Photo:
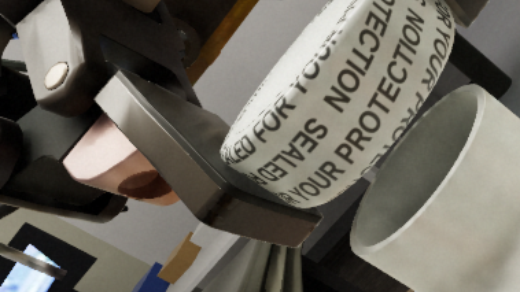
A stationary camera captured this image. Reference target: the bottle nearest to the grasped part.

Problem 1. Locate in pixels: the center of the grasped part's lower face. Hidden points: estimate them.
(379, 110)
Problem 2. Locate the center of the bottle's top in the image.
(414, 164)
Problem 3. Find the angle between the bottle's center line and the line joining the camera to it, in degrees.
73°
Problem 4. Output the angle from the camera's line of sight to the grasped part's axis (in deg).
76°
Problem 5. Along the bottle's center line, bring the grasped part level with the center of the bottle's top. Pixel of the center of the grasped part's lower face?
(416, 138)
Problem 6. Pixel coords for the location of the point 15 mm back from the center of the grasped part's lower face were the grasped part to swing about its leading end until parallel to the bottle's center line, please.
(300, 52)
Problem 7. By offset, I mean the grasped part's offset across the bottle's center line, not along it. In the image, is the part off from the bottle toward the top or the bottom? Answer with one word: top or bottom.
top
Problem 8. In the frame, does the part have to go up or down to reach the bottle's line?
It has to go down in the frame.
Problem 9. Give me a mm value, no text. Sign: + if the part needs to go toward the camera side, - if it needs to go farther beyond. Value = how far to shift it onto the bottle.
8.0
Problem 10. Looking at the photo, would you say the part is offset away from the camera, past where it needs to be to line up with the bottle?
Yes
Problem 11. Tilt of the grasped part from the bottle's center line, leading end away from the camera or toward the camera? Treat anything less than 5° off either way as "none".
none
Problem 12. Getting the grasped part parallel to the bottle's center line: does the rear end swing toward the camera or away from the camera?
away
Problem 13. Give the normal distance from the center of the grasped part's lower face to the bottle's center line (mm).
8.8 mm
